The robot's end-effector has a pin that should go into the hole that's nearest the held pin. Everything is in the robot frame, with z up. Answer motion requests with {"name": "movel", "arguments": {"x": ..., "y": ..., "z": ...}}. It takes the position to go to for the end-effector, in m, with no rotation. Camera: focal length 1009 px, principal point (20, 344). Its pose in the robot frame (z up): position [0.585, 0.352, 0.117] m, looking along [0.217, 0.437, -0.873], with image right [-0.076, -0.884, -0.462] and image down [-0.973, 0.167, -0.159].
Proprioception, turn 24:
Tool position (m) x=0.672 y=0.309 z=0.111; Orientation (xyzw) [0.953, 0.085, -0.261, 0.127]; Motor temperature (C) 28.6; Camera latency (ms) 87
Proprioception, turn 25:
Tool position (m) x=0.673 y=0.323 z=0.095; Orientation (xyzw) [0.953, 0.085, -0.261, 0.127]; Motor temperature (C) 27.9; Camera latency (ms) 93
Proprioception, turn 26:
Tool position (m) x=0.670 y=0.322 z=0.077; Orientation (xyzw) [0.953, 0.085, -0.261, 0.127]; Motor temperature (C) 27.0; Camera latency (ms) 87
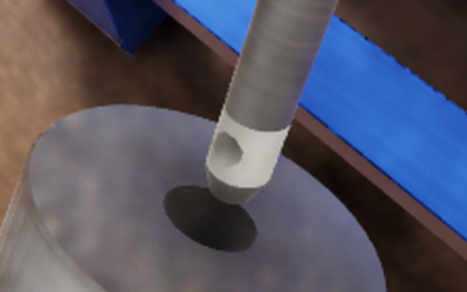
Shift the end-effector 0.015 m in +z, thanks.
{"name": "movel", "arguments": {"x": 0.670, "y": 0.322, "z": 0.092}}

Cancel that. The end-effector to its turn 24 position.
{"name": "movel", "arguments": {"x": 0.672, "y": 0.309, "z": 0.111}}
